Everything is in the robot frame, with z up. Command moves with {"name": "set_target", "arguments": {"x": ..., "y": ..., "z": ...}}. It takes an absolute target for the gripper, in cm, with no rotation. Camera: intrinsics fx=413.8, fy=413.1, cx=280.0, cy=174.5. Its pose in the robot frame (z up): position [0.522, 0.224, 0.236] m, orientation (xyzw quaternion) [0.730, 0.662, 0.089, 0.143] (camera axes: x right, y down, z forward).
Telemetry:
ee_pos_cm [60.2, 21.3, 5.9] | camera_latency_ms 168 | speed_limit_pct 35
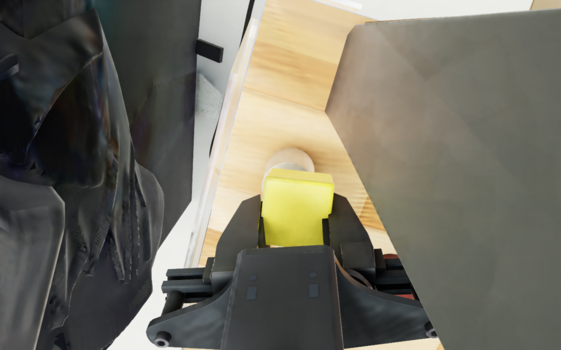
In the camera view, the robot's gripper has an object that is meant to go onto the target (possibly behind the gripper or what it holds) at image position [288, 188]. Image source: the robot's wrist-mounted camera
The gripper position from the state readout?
[60.2, 21.3, 5.9]
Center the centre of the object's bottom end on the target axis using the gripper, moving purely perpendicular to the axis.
{"name": "set_target", "arguments": {"x": 60.3, "y": 20.7, "z": 5.9}}
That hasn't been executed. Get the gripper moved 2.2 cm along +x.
{"name": "set_target", "arguments": {"x": 62.4, "y": 21.3, "z": 5.9}}
